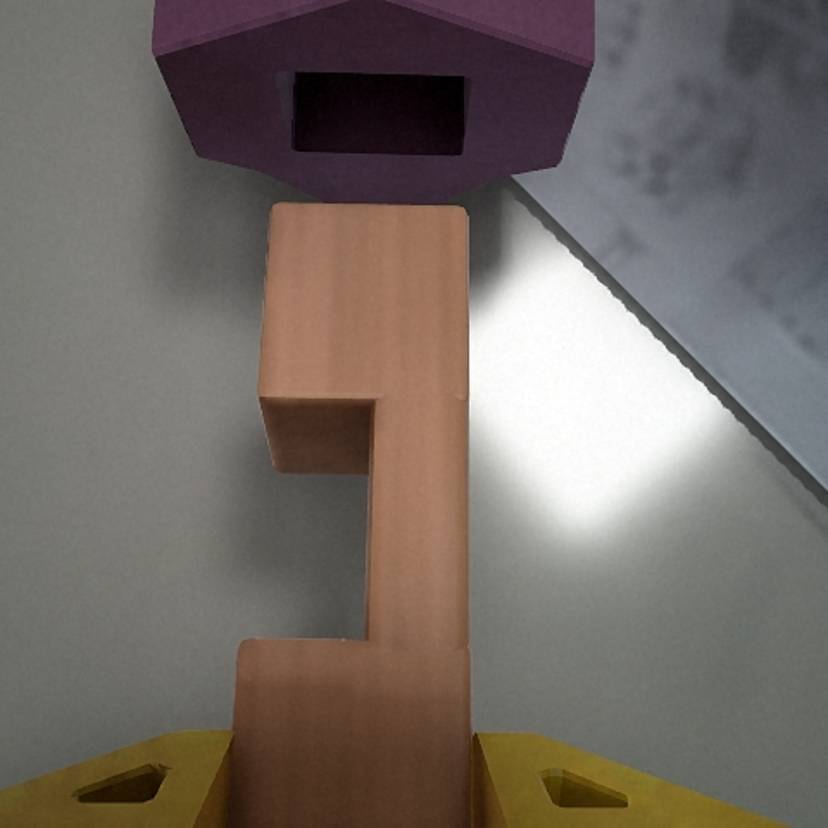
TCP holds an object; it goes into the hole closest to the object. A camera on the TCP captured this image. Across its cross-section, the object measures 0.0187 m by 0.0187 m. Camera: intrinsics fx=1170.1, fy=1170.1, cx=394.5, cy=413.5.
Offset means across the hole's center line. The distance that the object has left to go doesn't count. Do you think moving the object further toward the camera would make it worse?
Yes
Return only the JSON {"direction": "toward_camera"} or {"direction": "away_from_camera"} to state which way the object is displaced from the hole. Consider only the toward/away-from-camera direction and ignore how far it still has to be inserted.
{"direction": "toward_camera"}
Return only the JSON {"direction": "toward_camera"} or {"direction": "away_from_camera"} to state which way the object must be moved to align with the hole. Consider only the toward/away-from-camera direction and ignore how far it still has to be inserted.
{"direction": "away_from_camera"}
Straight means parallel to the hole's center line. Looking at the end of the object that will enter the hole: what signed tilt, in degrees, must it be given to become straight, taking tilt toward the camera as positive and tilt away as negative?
14°
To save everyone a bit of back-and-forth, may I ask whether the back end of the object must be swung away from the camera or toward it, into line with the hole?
Away
